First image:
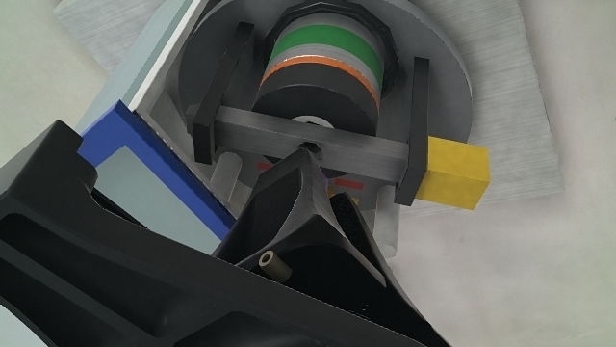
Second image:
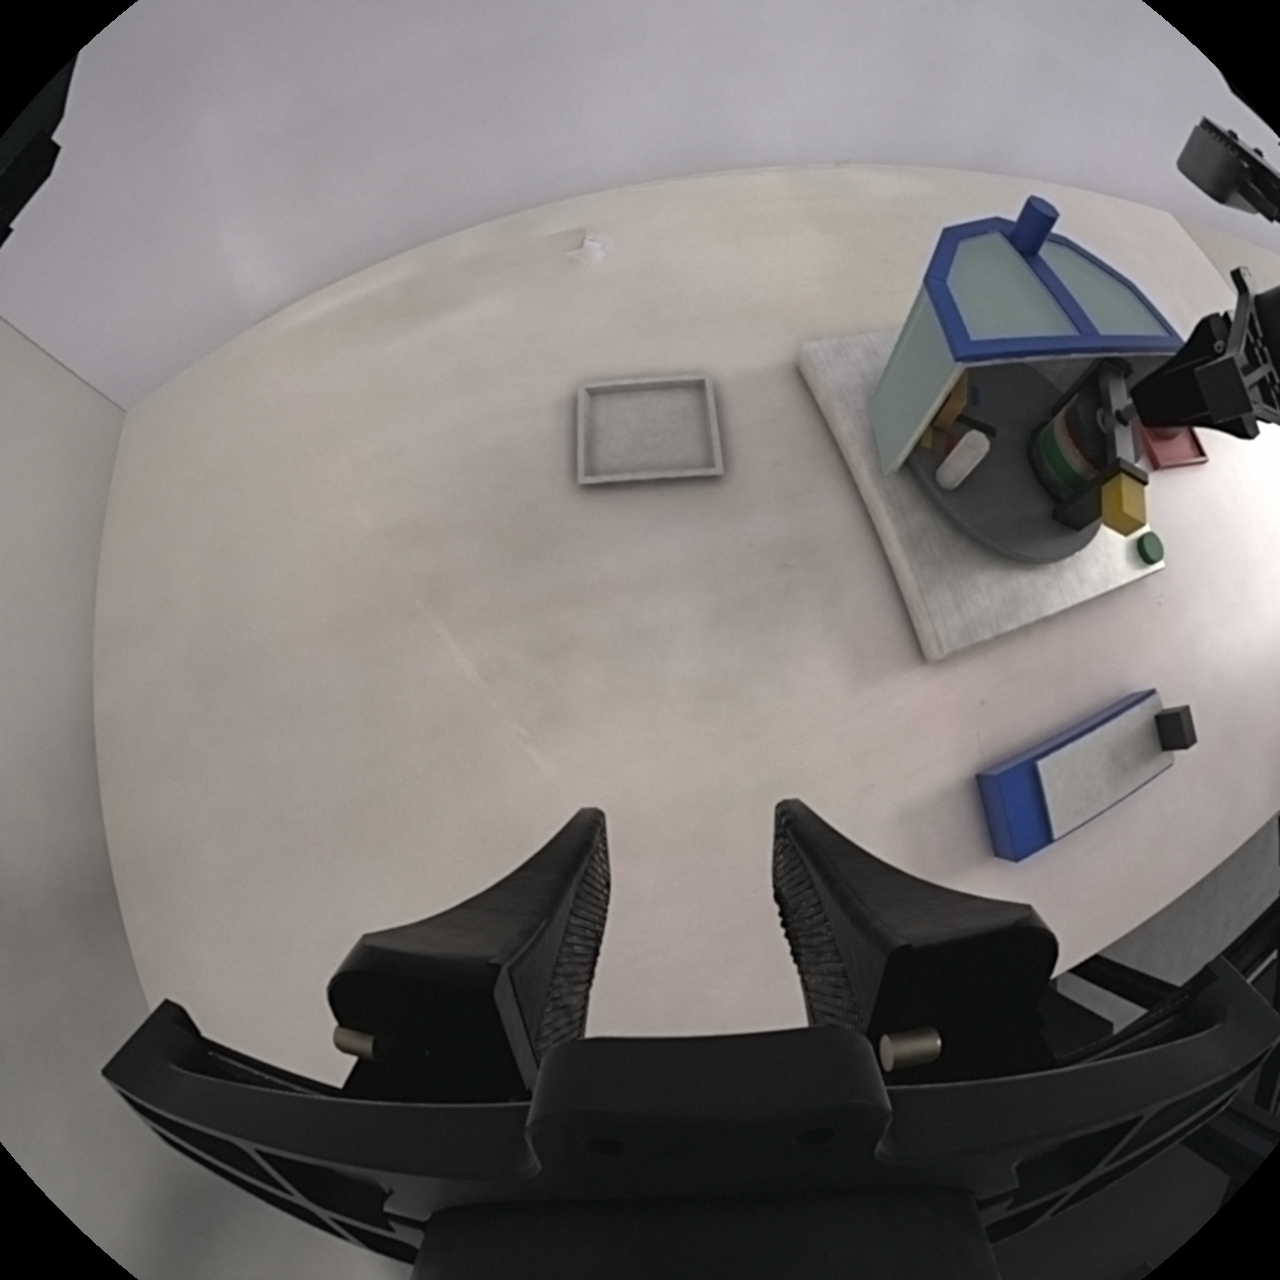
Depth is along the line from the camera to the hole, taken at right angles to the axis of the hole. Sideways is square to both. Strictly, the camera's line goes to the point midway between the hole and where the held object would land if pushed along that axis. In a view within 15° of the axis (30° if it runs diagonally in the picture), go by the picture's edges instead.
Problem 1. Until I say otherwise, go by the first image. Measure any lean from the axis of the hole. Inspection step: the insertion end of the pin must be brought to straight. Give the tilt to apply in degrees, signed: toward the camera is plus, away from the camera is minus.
8°
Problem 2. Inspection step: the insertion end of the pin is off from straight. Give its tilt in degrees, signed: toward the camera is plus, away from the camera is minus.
-8°
